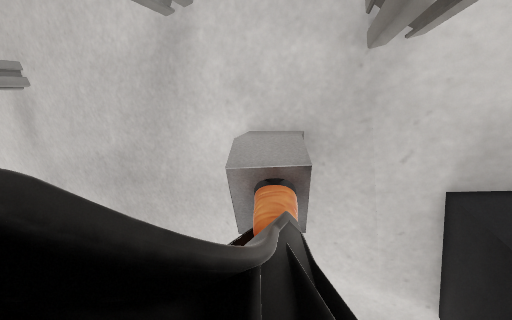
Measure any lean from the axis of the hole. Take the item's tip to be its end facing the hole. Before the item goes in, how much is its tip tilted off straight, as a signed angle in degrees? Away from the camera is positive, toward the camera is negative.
+4°
